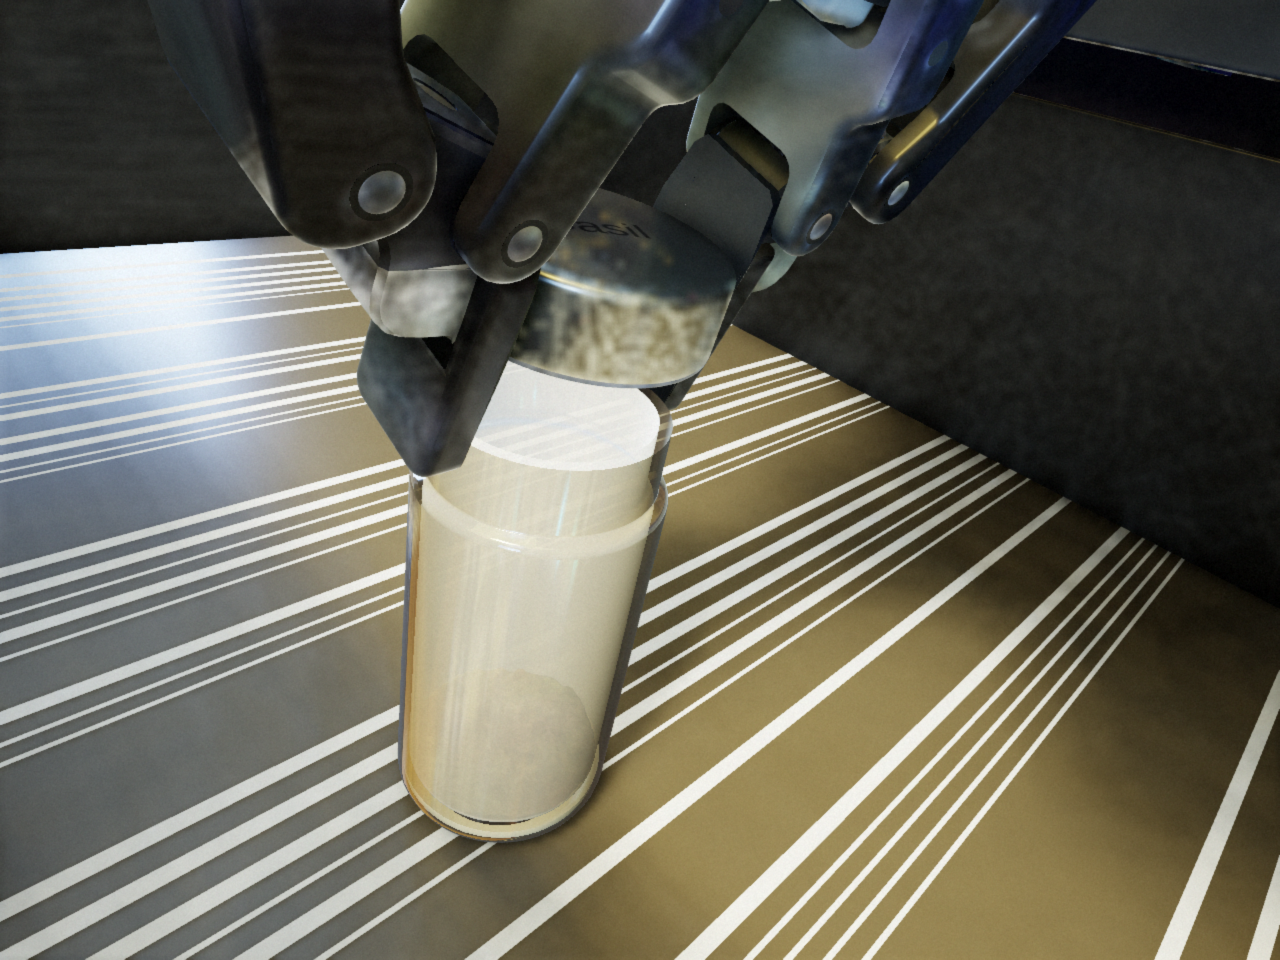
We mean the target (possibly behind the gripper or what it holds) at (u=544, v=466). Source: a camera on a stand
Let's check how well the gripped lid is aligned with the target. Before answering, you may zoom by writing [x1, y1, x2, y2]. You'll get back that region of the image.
[310, 80, 840, 610]
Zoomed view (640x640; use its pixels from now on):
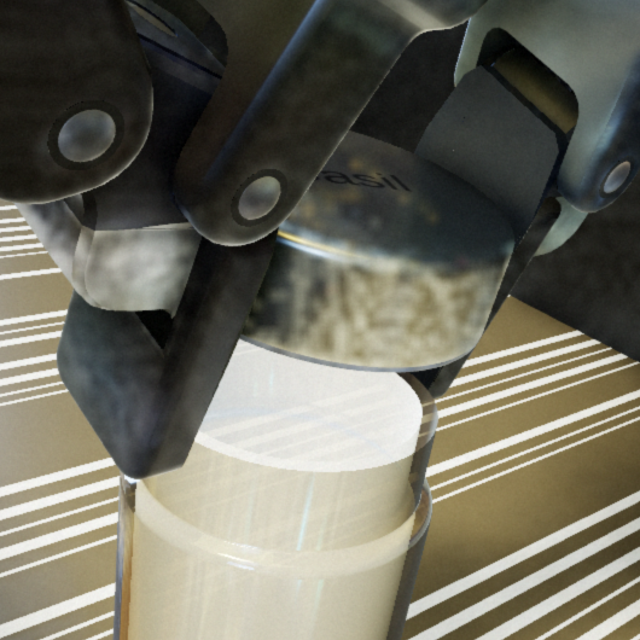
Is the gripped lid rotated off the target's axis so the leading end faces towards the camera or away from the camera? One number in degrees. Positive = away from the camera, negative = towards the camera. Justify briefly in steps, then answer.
If it were straight, the gripped lid would be seen about 69° from end-on
It's seen about 66° from end-on
Its rear end leans 69 - 66 = 3° towards the camera, so its leading end points away from the camera
Answer: +3
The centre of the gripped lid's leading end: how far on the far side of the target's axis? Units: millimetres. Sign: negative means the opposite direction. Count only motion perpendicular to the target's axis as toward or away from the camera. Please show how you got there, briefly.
Leading end at [317, 281], target at [282, 466]
Gap along the axis ≈ 27.0 mm
Pushed straight on, it lands at [290, 459]
Its miss has a component of 8.1 px away from the camera
Scale that way ≈ 3.72 px/mm
Offset = 8.1 / 3.72 = 2.2 mm
Answer: +2.2
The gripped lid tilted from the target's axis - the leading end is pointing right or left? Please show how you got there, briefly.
Leading end at [317, 281]
10 mm back along its center line: [336, 207]
If it were straight, that would be at [329, 205]
The difference has a component of 7.5 px right
At about 8.22 px/mm, that's 7.5 / 8.22 = 0.9 mm
Its rear end leans asin(0.9 / 10) = 5° that way, so its leading end points left
Answer: Left
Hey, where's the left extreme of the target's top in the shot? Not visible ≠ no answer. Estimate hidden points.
[127, 443]
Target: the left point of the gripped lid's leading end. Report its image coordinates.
[143, 236]
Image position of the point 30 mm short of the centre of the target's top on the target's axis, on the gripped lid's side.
[312, 264]
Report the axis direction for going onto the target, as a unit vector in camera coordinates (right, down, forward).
[-0.18, 0.83, 0.53]
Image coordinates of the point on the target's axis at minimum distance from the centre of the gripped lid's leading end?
[308, 286]
